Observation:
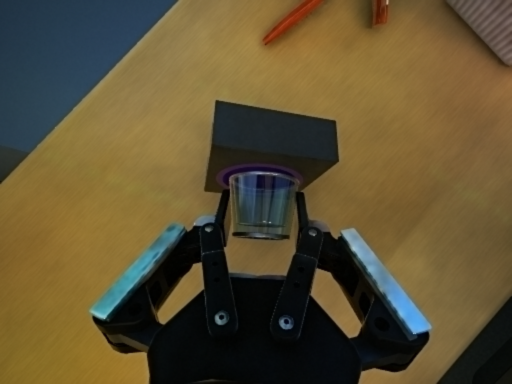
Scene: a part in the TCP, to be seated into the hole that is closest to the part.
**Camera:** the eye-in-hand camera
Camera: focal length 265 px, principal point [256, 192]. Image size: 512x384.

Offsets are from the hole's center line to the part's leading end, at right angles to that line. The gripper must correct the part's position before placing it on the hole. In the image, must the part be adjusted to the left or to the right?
To the left

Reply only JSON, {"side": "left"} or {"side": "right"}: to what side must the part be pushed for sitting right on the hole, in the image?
{"side": "left"}

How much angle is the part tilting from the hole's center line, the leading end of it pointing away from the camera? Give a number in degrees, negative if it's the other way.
-7

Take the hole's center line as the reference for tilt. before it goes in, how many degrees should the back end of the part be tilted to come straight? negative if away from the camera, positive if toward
+7°

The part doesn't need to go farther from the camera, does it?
Yes, it does.

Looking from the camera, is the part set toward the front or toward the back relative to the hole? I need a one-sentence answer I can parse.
It is set toward the front.
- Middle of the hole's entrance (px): [259, 181]
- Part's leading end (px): [264, 180]
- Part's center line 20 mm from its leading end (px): [262, 208]
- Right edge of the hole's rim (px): [296, 182]
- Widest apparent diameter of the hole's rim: 74 px
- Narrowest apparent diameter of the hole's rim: 26 px
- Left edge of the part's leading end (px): [229, 178]
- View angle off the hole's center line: 69°
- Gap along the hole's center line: 3.0 mm
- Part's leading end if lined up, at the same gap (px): [259, 185]
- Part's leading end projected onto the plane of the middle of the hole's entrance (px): [264, 176]
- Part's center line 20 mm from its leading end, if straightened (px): [263, 208]
